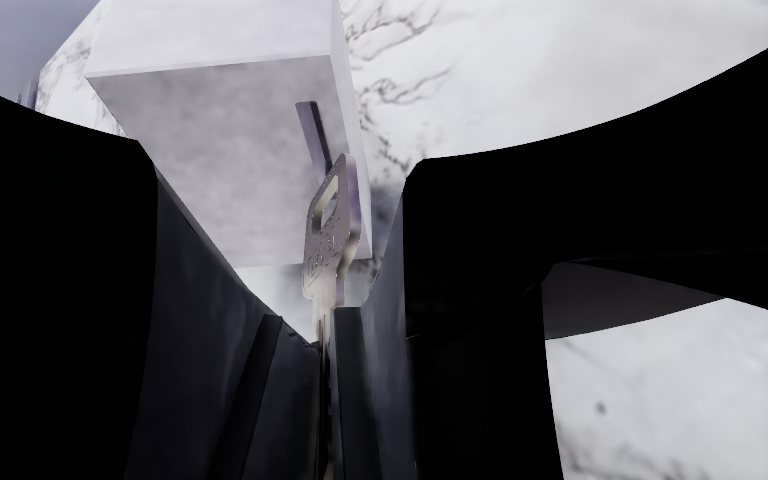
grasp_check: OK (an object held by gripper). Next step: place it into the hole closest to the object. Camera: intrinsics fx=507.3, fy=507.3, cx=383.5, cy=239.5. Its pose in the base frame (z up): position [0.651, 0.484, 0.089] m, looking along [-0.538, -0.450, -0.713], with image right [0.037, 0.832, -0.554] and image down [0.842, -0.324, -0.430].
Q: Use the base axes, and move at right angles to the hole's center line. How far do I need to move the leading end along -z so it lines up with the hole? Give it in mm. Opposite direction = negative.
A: -3.7

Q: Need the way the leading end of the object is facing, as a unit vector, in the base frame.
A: [-1.00, 0.05, 0.08]

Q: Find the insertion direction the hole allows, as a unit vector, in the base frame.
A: [-1.00, 0.00, 0.00]

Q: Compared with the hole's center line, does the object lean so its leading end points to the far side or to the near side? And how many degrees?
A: near side, 6 deg

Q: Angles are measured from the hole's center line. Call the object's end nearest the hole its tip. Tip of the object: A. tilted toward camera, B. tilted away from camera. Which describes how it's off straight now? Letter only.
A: A

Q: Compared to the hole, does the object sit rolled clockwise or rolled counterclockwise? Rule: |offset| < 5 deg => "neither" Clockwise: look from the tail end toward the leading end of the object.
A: clockwise

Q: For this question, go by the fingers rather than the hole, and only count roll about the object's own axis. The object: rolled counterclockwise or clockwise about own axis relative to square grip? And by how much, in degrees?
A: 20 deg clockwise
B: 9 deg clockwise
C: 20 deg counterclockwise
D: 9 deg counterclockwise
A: A

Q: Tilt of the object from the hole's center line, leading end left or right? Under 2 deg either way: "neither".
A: neither

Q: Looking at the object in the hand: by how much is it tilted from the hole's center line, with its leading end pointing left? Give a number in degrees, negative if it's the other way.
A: +1

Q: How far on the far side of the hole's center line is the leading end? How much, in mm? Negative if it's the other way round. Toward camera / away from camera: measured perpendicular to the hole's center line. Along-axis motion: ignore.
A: +3.5

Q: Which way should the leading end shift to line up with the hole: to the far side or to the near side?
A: near side

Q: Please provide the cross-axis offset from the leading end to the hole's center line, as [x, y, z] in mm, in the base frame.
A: [0.0, 0.9, 3.7]
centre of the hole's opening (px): (320, 156)
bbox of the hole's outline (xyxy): [294, 100, 341, 200]
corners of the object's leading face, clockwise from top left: (343, 146), (355, 148), (317, 207), (307, 205)
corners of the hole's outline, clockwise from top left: (294, 102), (316, 100), (341, 198), (324, 200)
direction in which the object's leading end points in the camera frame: [-0.04, -0.89, 0.45]
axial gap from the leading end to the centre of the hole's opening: 2.5 mm
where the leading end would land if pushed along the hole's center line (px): (329, 169)
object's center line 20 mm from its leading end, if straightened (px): (326, 274)
